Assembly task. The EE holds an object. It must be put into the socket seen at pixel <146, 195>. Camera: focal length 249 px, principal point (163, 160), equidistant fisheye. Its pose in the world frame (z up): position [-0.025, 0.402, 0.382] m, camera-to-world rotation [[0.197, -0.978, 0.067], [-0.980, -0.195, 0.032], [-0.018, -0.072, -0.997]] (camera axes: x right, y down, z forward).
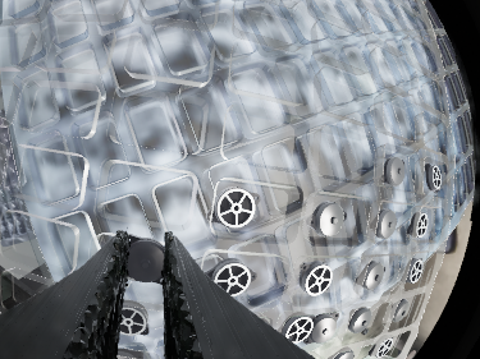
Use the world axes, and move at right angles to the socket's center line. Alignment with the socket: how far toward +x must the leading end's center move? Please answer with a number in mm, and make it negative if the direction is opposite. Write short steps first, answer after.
Move to the right ≈ 0.3 mm, along [0.20, -0.98, 0.00]
Move toward the bottom of the picture ≈ -27.3 mm, along [-0.98, -0.20, 0.00]
x: 0.3 × 0.2 + -27.3 × -0.98 = 26.8 mm
Answer: +26.8
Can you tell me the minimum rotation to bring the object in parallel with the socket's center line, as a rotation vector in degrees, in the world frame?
[-4, -2, 0]
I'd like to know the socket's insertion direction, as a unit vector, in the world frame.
[0.00, 0.00, -1.00]
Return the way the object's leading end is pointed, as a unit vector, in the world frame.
[-0.03, 0.06, -1.00]
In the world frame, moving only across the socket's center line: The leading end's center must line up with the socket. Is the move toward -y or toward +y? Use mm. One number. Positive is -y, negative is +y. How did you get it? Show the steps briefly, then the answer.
Move to the right ≈ 0.3 mm, along [0.20, -0.98, 0.00]
Move toward the bottom of the picture ≈ -27.3 mm, along [-0.98, -0.20, 0.00]
y: 0.3 × -0.98 + -27.3 × -0.2 = 5.2 mm
Answer: -5.2
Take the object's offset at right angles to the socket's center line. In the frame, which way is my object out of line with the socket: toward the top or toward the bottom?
bottom
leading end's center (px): (145, 258)
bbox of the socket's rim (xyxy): [94, 156, 200, 233]
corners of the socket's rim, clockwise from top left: (103, 156), (200, 172), (190, 233), (94, 217)
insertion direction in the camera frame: [0.02, 0.07, 1.00]
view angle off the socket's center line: 6°
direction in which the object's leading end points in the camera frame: [-0.05, 0.09, 0.99]
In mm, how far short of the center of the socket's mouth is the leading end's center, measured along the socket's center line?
Can't tell exactly from nearly end-on: probably 0 to 5 mm. A look from the side would help.
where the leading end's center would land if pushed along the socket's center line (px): (146, 257)
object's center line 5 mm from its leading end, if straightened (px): (144, 262)
